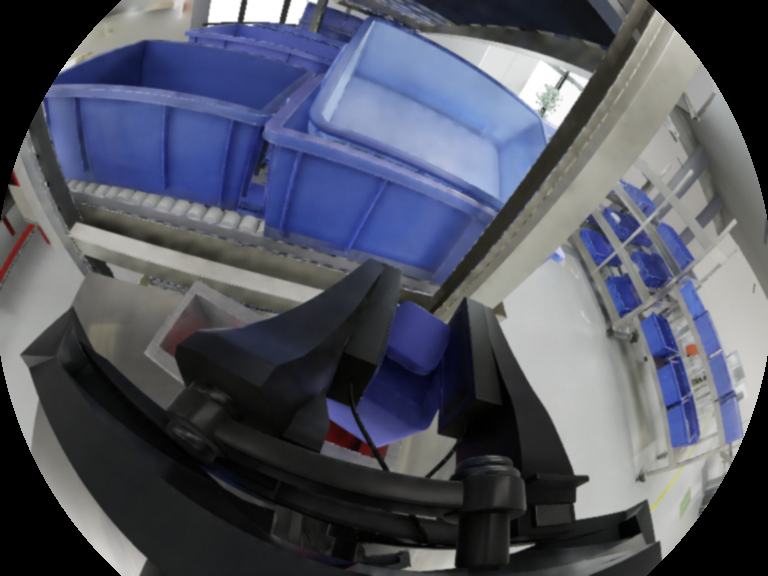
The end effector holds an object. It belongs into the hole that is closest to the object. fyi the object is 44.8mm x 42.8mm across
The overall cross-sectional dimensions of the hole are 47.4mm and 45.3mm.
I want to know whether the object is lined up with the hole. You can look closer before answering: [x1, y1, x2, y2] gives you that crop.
[280, 300, 510, 530]
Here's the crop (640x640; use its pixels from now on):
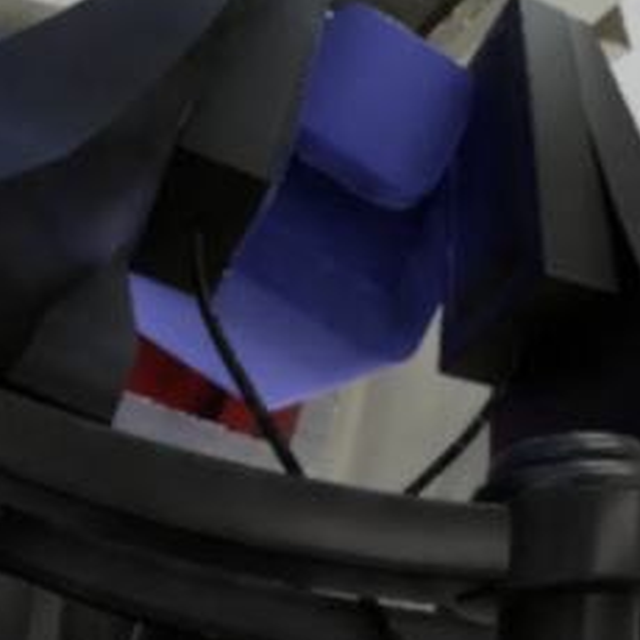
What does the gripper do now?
Tilt the object's rear end 2.8 deg right and 3.9 deg down in the image, pivoting on its leading end. Twist it 13.9 deg counterclockwise, as seen from its rear end. Move the object 2.8 mm left and 7.6 mm down in the image. Then guide it straight in.
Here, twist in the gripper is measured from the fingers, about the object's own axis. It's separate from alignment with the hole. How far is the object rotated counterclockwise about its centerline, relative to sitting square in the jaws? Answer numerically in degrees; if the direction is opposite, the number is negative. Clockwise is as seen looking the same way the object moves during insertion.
-14.3
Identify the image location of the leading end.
(235, 281)
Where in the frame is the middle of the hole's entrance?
(217, 317)
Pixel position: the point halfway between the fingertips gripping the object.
(401, 11)
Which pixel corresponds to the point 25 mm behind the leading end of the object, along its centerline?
(262, 248)
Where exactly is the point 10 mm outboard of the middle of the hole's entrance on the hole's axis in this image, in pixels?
(229, 310)
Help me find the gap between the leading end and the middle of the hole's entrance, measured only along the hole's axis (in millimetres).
3.7
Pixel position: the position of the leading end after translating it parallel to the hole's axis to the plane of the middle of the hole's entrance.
(231, 284)
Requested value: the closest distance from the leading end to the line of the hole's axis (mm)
8.1
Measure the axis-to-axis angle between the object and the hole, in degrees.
4.8
